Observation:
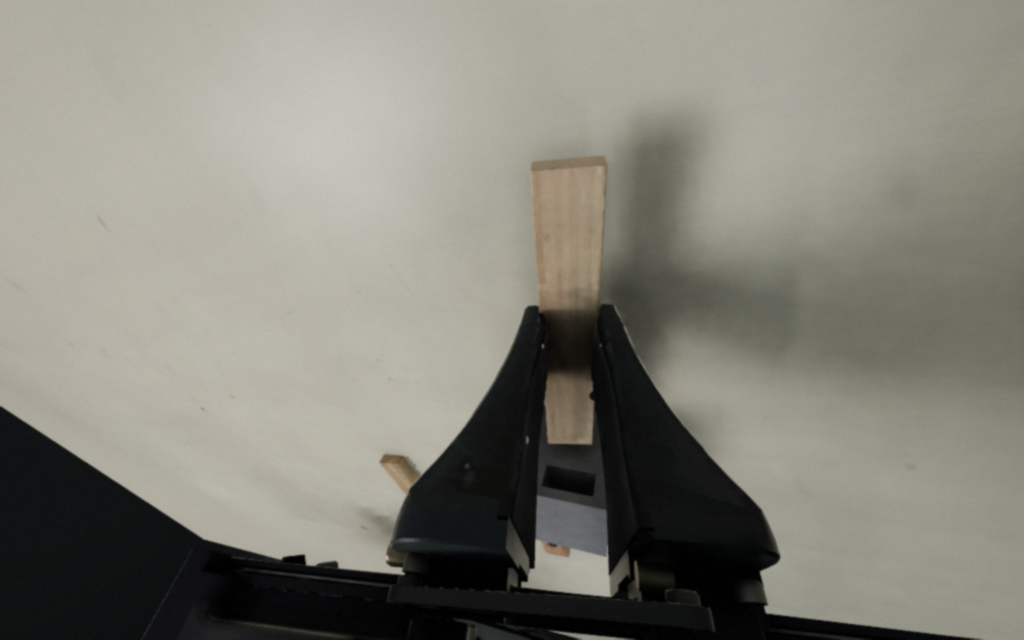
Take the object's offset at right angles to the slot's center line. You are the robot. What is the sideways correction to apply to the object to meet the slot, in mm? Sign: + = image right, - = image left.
-1 mm
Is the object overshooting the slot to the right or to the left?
right
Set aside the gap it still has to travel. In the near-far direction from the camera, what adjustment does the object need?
Move it nearer the camera.
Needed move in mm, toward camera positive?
15 mm
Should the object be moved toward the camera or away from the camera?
toward the camera
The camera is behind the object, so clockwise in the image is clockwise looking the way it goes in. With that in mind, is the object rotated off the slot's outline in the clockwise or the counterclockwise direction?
It's rotated off in the counterclockwise direction.
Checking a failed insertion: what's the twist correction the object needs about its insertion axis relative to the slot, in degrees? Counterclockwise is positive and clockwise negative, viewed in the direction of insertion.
-11°
